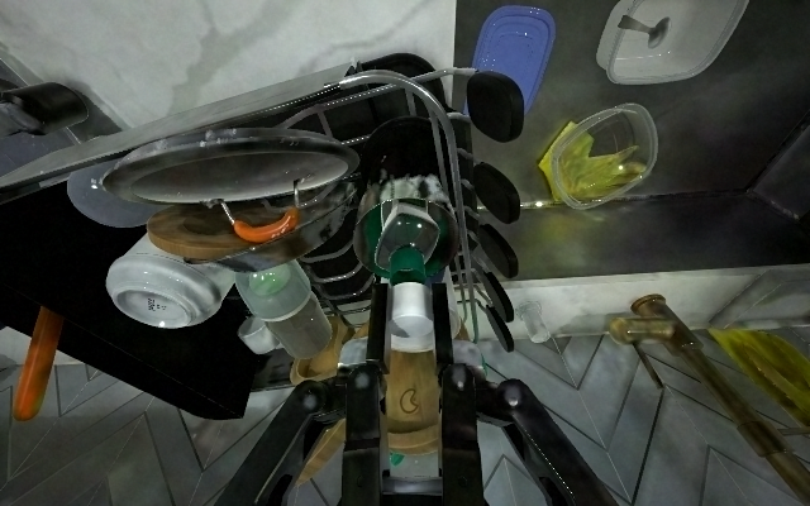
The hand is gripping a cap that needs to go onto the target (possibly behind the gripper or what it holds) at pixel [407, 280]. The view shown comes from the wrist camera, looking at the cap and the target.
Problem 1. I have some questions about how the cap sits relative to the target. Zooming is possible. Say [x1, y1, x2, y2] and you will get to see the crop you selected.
[360, 200, 490, 330]
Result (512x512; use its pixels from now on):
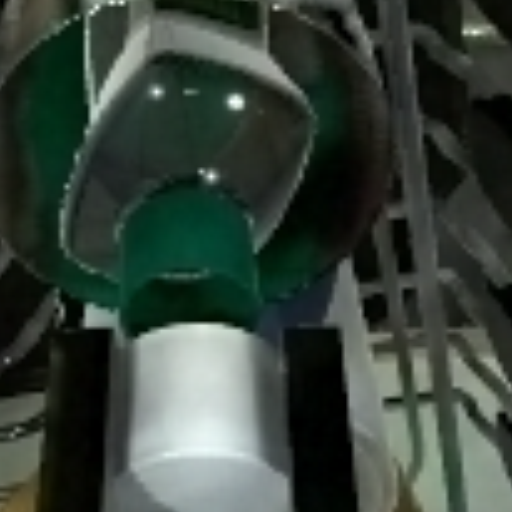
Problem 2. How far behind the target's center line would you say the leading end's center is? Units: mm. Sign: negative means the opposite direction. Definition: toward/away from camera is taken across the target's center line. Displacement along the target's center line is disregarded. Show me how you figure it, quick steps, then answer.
Leading end at (196, 375), target at (190, 315)
Gap along the axis ≈ 13.1 mm
Pushed straight on, it lands at (192, 302)
Its miss has a component of 13.3 px toward the viewer
Scale that way ≈ 4.88 px/mm
Offset = 13.3 / 4.88 = 2.7 mm
So: -2.7
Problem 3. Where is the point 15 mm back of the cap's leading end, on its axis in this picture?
(199, 479)
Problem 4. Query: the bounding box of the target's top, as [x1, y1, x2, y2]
[118, 265, 261, 362]
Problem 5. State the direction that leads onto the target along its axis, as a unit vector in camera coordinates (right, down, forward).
[-0.03, -0.66, 0.75]
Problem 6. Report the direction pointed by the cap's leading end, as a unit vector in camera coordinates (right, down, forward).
[-0.01, -0.74, 0.67]
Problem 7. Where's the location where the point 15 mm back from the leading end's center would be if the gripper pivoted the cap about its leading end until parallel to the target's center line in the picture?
(201, 471)
